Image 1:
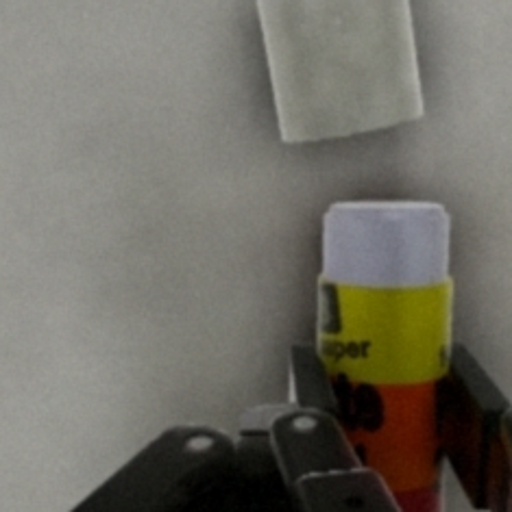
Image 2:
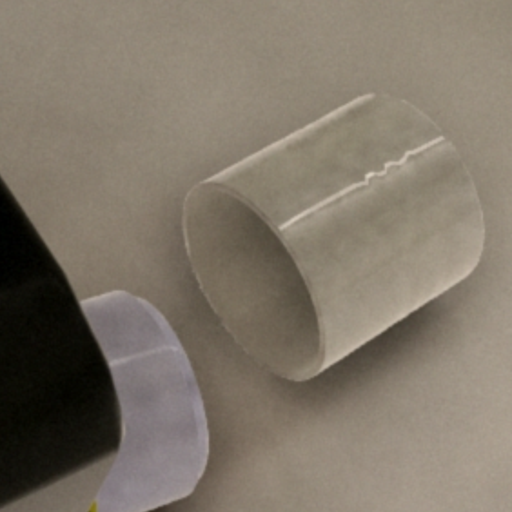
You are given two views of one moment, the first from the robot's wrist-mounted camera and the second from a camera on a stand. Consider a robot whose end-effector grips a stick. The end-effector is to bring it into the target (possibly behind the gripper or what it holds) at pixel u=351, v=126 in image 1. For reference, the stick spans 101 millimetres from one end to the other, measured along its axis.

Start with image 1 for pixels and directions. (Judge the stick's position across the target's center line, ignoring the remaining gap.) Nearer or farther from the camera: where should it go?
nearer
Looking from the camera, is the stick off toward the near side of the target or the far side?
Far side
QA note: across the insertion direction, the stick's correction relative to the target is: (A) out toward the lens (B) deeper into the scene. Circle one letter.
A
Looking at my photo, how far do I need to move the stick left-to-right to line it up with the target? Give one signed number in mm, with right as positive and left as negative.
-4.6 mm
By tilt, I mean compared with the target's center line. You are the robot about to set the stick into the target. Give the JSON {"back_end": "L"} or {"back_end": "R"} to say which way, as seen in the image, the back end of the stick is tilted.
{"back_end": "L"}
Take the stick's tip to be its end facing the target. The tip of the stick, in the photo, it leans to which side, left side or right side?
right
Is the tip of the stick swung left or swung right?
It's swung right.
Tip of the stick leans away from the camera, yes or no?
Yes
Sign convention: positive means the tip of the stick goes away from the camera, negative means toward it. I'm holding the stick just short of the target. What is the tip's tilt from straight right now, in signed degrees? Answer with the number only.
7
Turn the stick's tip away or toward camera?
toward
